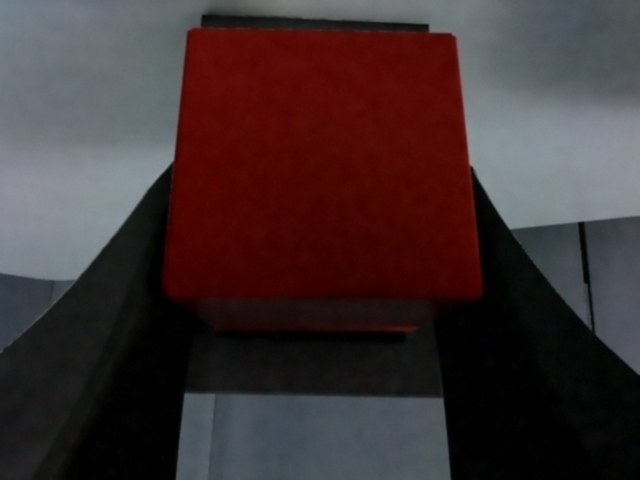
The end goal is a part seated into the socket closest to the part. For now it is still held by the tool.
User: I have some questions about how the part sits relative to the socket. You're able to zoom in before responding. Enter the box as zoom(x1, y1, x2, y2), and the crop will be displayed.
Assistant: zoom(120, 70, 480, 430)
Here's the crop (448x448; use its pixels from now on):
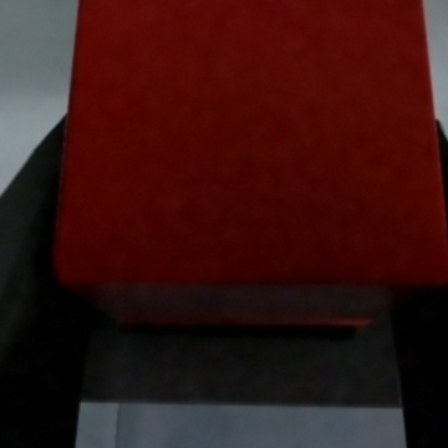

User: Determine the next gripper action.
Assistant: Swing the part's tail end 4 deg toward the bottom of the picture, pivoting on its leading end. Shift the part 0.0008 m toward the bottom of the picture. Then push it straight in.

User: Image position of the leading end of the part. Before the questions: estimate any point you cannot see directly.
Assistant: [243, 207]

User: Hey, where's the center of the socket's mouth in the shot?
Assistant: [240, 220]

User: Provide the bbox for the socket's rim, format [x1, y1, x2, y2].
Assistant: [117, 109, 355, 339]

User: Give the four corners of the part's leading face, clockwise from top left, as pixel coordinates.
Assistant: [133, 101], [353, 103], [366, 326], [119, 325]

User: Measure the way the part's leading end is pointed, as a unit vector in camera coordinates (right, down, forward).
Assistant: [-0.03, 0.30, 0.95]

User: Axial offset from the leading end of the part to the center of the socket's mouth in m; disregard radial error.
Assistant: Hard to tell when looking along the axis: probably 0.0060 to 0.0210 m. A look from the side would help.

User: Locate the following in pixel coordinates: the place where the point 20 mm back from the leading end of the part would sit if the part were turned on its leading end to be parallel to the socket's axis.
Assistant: [246, 180]

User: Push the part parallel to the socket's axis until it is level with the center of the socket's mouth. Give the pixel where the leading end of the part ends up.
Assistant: [242, 216]
